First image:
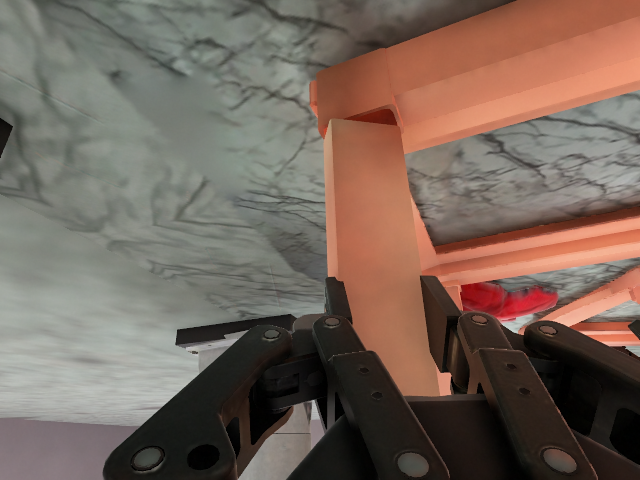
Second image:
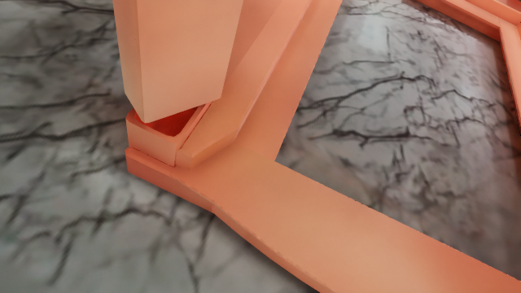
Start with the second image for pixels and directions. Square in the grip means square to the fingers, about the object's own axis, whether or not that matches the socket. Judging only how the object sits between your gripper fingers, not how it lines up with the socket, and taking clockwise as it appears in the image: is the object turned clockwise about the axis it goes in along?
Yes

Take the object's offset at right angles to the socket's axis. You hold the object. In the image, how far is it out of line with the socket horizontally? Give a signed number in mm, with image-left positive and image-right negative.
+0.7 mm

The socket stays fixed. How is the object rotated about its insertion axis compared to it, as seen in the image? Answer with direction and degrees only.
clockwise 33 degrees

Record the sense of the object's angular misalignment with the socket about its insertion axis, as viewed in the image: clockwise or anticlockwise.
clockwise
